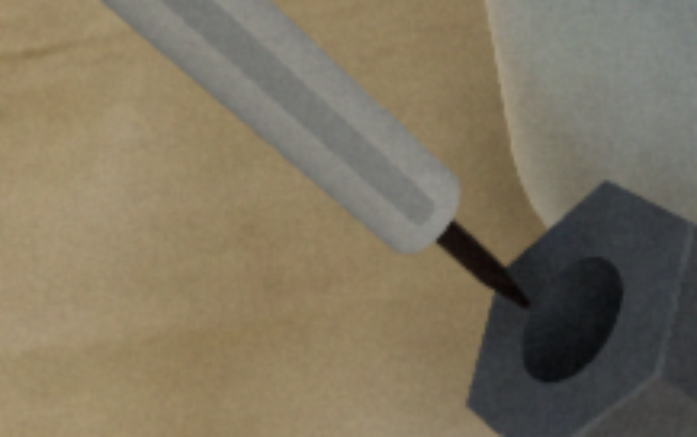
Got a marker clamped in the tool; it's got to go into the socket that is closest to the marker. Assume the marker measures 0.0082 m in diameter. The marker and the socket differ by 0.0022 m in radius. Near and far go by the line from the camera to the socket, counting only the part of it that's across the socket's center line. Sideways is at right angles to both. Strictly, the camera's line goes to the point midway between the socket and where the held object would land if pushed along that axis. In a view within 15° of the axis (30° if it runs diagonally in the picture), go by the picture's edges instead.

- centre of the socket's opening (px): (570, 320)
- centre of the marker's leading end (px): (526, 305)
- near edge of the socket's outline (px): (606, 342)
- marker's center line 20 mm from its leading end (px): (394, 186)
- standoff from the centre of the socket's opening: 3 mm
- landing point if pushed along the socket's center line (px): (544, 316)
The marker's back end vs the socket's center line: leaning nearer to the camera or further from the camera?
nearer
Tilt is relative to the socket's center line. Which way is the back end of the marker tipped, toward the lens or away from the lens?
Toward the lens
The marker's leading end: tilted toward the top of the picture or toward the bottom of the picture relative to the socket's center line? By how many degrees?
down, 7°
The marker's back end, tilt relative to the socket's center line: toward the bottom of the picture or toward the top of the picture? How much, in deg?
up, 7°
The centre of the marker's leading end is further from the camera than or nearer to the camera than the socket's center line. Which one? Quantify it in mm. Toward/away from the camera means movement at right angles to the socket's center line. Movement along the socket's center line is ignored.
further, 4 mm
